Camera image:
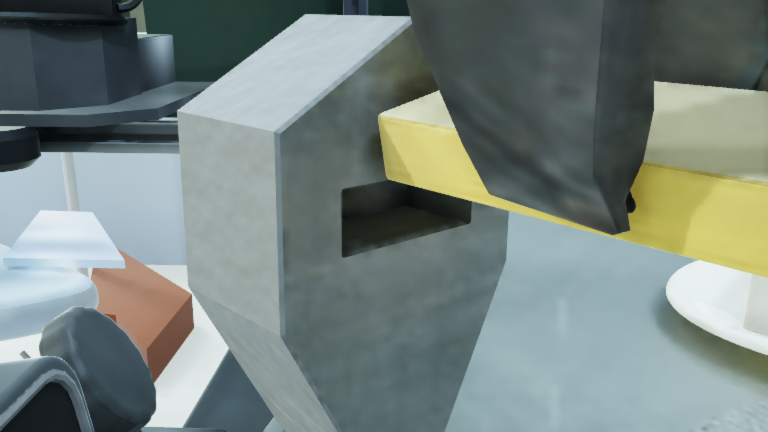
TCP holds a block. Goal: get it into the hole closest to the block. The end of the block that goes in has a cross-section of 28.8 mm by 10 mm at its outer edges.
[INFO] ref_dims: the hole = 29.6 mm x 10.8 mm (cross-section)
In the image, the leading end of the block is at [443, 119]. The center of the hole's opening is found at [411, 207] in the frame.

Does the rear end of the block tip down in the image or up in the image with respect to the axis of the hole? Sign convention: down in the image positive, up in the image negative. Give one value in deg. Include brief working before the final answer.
Leading end at [443, 119]
30 mm back along its center line: [611, 147]
If it were straight, that would be at [611, 145]
The difference has a component of 2.0 px down in the image
At about 7.71 px/mm, that's 2.0 / 7.71 = 0.3 mm
Its rear end leans asin(0.3 / 30) = 1° that way, so its leading end points up in the image
=> 1

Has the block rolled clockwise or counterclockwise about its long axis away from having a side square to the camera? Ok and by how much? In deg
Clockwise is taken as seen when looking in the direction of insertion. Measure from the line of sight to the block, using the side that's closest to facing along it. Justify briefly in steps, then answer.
Across its leading end, its midline runs from [440, 88] to [446, 149]
Square to the camera, that would run from [448, 88] to [438, 150]
So it's rolled about 23° counterclockwise
=> 23° counterclockwise

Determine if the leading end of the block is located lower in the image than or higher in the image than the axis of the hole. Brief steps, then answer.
Leading end at [443, 119], hole at [411, 207]
Gap along the axis ≈ 2.5 mm
Pushed straight in, it lands at [432, 117]
Its miss has a component of 92.2 px up in the image
Scale that way ≈ 6.2 px/mm
Offset = 92.2 / 6.2 = 14.9 mm
=> higher

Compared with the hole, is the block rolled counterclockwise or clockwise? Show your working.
Across its leading end, its midline runs from [440, 88] to [446, 149]
Matched to the hole, that would run from [444, 87] to [442, 150]
So it's rolled about 12° counterclockwise
=> counterclockwise

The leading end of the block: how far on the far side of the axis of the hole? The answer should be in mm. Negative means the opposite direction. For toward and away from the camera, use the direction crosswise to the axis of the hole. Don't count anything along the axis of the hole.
0.2
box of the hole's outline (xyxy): [341, 163, 473, 258]
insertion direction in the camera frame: [-0.68, -0.20, 0.71]
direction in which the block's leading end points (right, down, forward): [-0.68, -0.21, 0.71]
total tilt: 1°
